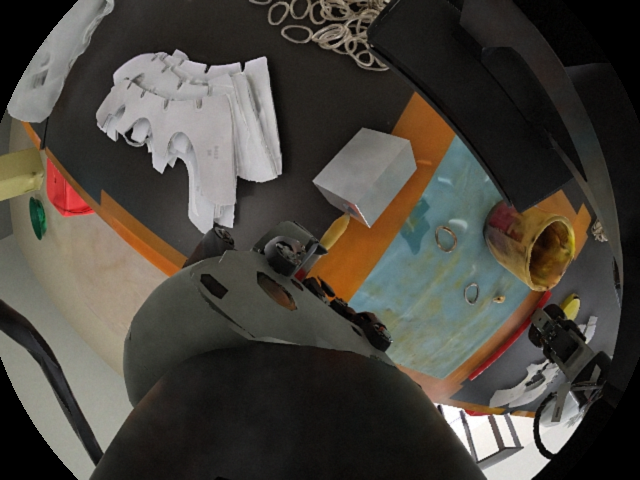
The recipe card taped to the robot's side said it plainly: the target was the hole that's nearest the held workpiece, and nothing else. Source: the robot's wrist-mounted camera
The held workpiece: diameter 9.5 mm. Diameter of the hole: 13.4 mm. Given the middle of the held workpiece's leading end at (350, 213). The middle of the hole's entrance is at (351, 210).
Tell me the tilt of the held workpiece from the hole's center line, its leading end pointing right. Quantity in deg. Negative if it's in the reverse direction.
-0.9
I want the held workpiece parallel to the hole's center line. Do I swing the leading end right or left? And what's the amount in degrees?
right, 0.9°
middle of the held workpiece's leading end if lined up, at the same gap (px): (351, 210)
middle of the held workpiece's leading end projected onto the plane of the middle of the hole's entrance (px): (350, 212)
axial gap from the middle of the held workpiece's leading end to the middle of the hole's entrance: 0.1 mm
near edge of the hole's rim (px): (352, 208)
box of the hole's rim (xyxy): [343, 203, 359, 217]
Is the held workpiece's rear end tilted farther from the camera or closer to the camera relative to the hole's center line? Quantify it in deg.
closer, 3.8°
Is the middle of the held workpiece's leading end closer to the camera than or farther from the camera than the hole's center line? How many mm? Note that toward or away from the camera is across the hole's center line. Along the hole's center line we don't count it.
Hard to tell from this view: somewhere between 1.0 mm farther and 14.0 mm farther. I'd look again from closer, or from another side.
